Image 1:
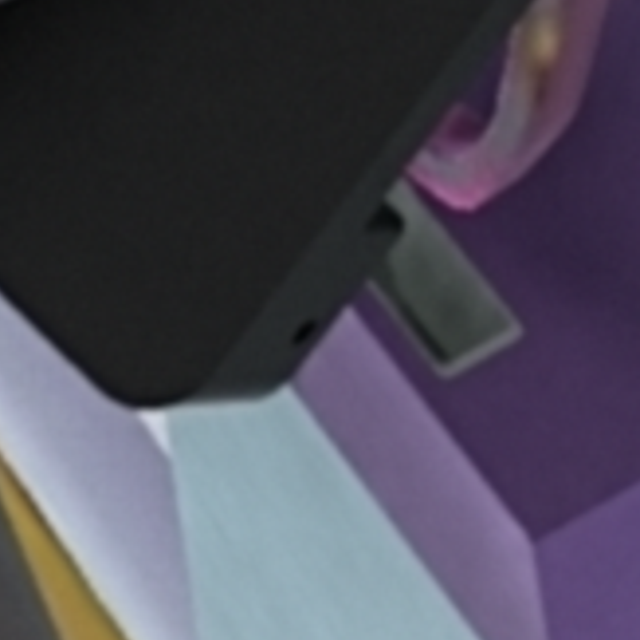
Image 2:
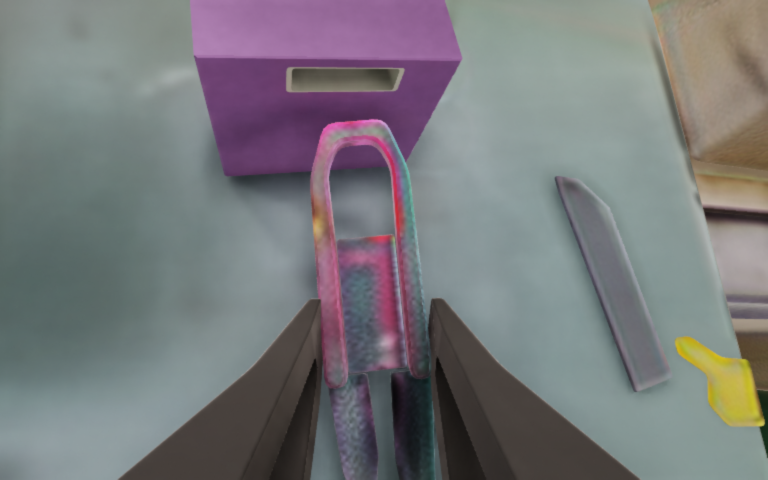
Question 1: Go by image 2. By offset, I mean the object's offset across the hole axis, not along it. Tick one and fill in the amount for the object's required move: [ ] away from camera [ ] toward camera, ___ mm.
Toward camera, 5.6 mm

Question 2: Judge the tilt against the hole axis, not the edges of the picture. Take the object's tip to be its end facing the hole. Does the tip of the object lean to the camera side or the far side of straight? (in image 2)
It leans to the camera side, by 16°.

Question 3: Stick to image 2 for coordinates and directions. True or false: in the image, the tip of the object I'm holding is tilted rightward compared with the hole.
True
